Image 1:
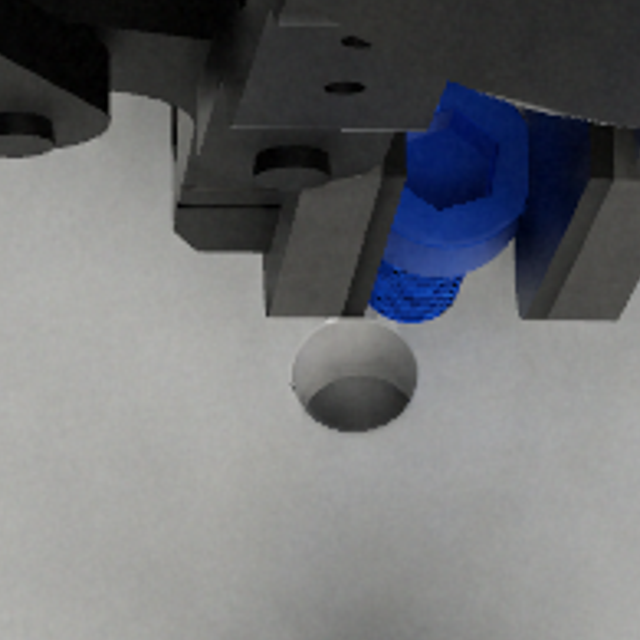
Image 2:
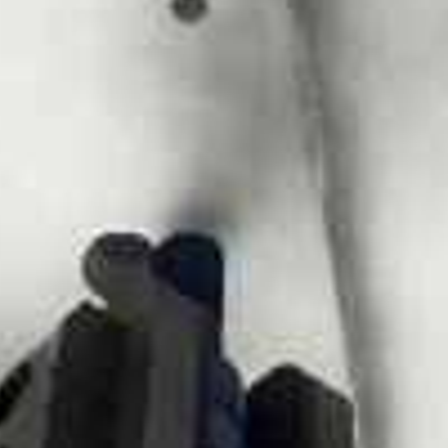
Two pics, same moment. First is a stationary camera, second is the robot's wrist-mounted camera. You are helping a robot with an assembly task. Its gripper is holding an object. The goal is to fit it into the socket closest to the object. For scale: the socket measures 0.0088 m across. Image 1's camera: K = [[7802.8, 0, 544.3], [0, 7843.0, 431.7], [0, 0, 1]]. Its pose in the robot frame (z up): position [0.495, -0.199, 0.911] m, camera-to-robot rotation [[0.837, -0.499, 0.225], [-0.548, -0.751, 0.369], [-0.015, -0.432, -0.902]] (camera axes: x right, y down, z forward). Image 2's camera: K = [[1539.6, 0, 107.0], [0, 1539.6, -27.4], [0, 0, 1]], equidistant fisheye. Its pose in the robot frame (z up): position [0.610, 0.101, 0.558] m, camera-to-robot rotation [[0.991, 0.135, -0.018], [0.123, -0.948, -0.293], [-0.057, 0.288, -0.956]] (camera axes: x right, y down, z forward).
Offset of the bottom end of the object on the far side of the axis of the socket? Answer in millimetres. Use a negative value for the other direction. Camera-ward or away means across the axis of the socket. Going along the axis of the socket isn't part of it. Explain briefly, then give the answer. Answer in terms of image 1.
Image 1: leading end at (406, 271), socket at (354, 374)
Image 2: leading end at (188, 257), socket at (121, 268)
Let g be the gap along the axis, d the offset away from image 1's camera, and s the offset to the right in image 1
s ≈ 4.3 mm
In image 1 it looks 7.1 mm out along the axis: 0.44 g + 0.9 d - 0.01 s = 7.1
In image 2 it looks -1.9 mm out along the axis: 0.47 g - 0.76 d + 0.45 s = -1.9
Solving: g = 2.6 mm, d = 6.7 mm
=> 6.7
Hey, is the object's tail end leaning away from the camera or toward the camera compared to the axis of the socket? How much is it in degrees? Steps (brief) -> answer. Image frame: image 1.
Leading end at (406, 271)
20 mm back along its center line: (435, 192)
If it were straight, that would be at (397, 141)
The difference has a component of 49.6 px toward the camera
At about 12.73 px/mm, that's 49.6 / 12.73 = 3.9 mm
Its tail end leans asin(3.9 / 20) = 11° that way, so its leading end points away from the camera
=> Toward, 11°
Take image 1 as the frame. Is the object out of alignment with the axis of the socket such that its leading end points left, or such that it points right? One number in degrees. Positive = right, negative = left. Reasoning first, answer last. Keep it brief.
Leading end at (406, 271)
20 mm back along its center line: (435, 192)
If it were straight, that would be at (397, 141)
The difference has a component of 33.2 px right
At about 14.28 px/mm, that's 33.2 / 14.28 = 2.3 mm
Its tail end leans asin(2.3 / 20) = 7° that way, so its leading end points left
=> -7
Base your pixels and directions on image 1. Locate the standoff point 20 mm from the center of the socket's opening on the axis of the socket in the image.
(343, 248)
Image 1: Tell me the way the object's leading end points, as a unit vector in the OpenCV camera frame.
[-0.12, 0.25, 0.96]
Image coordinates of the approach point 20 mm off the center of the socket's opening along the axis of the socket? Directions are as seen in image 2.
(111, 360)
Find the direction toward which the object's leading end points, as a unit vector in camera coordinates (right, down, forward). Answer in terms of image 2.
[0.08, -0.50, 0.86]
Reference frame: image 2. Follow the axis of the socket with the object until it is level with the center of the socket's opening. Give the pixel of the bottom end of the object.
(188, 246)
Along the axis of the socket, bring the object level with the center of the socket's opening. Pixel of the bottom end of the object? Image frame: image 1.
(407, 286)
